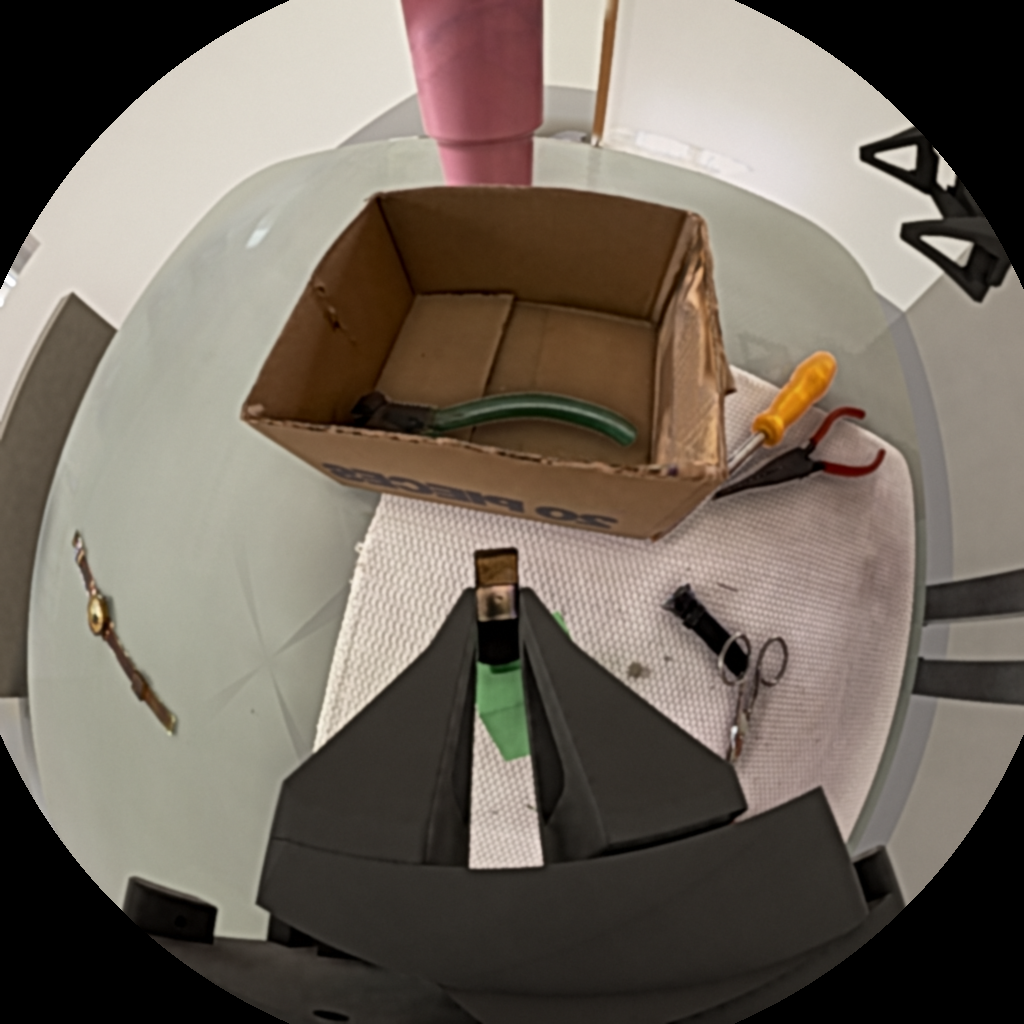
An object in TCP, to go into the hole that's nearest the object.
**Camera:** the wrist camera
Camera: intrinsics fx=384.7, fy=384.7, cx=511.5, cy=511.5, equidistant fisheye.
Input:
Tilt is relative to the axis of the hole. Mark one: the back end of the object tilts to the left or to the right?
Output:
right
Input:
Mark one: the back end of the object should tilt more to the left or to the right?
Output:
left
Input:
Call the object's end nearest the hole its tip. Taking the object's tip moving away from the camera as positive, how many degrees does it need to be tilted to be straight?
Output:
-5°
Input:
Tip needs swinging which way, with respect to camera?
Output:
Toward the camera.
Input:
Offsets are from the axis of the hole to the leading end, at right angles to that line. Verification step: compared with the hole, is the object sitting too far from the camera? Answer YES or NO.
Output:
NO
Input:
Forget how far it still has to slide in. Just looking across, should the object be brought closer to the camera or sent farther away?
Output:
farther away
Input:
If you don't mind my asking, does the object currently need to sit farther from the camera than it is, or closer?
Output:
farther
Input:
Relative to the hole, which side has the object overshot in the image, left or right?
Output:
Left
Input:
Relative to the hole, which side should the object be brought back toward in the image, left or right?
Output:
Right
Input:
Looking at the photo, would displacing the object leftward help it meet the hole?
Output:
No
